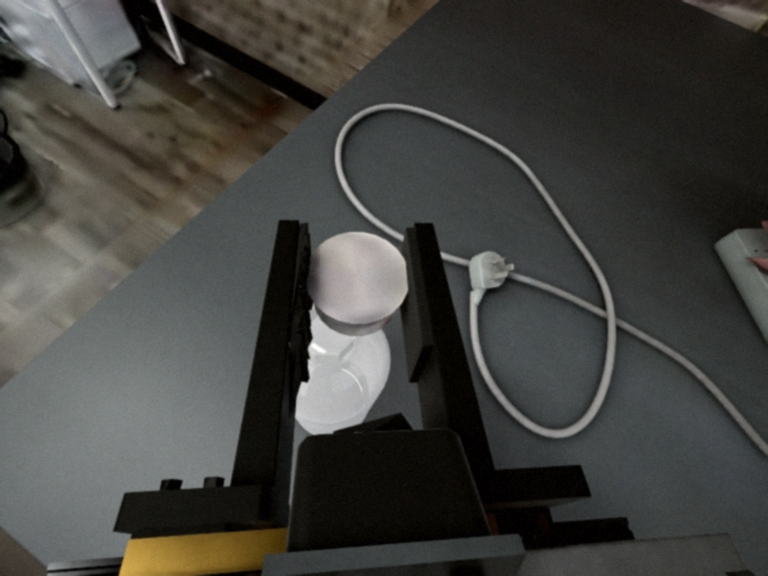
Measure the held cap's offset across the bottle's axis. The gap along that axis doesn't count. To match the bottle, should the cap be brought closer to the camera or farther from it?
Closer

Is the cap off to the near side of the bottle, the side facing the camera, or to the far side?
far

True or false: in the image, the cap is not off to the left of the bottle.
True
